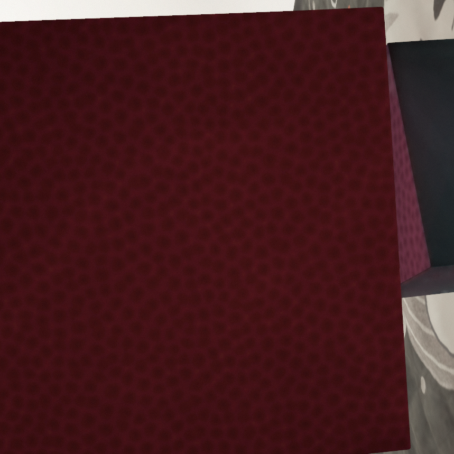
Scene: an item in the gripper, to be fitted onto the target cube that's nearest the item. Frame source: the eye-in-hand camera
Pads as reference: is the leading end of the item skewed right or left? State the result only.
right
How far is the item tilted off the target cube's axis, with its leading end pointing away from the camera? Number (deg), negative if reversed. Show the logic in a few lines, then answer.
If it were straight, the item would be seen about 75° from end-on
It's seen about 76° from end-on
Its back end leans 76 - 75 = 1° away from the camera, so its leading end points toward the camera
=> -1
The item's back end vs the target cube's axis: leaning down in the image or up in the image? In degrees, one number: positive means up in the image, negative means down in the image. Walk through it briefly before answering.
Leading end at (344, 227)
50 mm back along its center line: (183, 238)
If it were straight, that would be at (183, 242)
The difference has a component of 3.5 px up in the image
At about 3.3 px/mm, that's 3.5 / 3.3 = 1.1 mm
Its back end leans asin(1.1 / 50) = 1° that way, so its leading end points down in the image
=> 1
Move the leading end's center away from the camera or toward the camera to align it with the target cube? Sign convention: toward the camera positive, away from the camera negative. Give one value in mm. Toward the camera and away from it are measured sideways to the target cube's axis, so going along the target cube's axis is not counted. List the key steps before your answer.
Leading end at (344, 227), target cube at (373, 189)
Gap along the axis ≈ 6.5 mm
Pushed straight on, it lands at (365, 225)
Its miss has a component of 11.7 px away from the camera
Scale that way ≈ 1.01 px/mm
Offset = 11.7 / 1.01 = 11.6 mm
=> 11.6
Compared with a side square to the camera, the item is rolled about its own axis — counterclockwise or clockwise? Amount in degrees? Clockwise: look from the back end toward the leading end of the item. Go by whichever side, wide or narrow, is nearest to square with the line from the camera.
clockwise, 2 deg
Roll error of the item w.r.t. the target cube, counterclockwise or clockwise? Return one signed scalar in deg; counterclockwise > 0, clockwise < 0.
-16
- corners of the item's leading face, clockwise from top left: (384, 5), (413, 452), (322, 349), (306, 99)
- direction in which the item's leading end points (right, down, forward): [0.99, -0.07, 0.09]
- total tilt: 2 deg
